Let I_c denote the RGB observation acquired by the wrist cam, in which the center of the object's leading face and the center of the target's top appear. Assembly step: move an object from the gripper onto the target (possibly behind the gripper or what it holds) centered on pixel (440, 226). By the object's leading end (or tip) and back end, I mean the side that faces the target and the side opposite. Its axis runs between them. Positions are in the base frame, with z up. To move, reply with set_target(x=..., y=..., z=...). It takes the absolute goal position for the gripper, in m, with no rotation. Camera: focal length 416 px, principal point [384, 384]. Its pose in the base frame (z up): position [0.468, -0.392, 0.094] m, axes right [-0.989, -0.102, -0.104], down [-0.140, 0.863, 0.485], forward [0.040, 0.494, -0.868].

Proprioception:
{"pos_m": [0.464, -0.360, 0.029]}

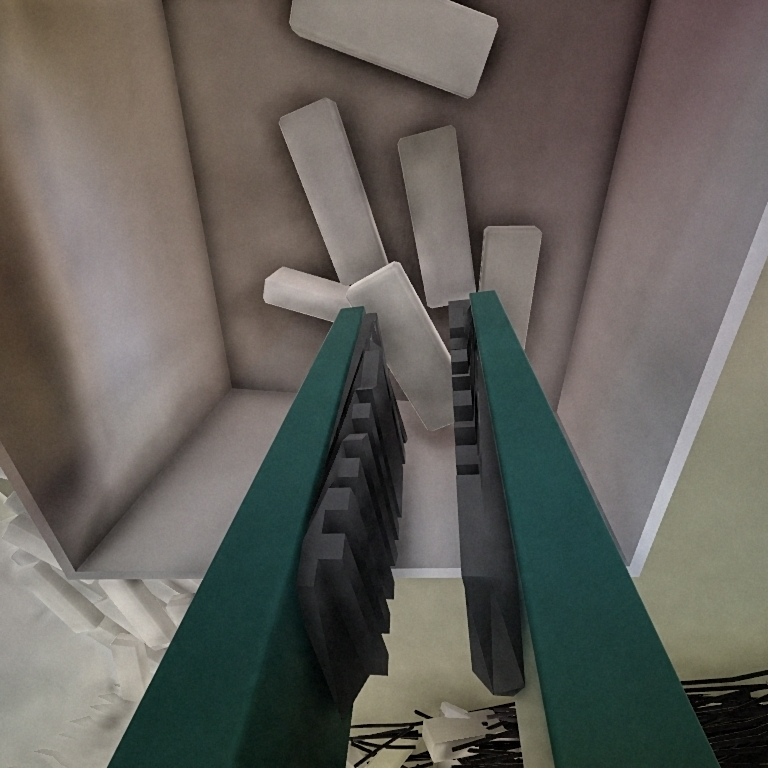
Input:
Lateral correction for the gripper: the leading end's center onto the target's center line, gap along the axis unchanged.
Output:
set_target(x=0.463, y=-0.380, z=0.029)
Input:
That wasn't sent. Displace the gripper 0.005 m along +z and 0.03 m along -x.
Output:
set_target(x=0.434, y=-0.360, z=0.034)
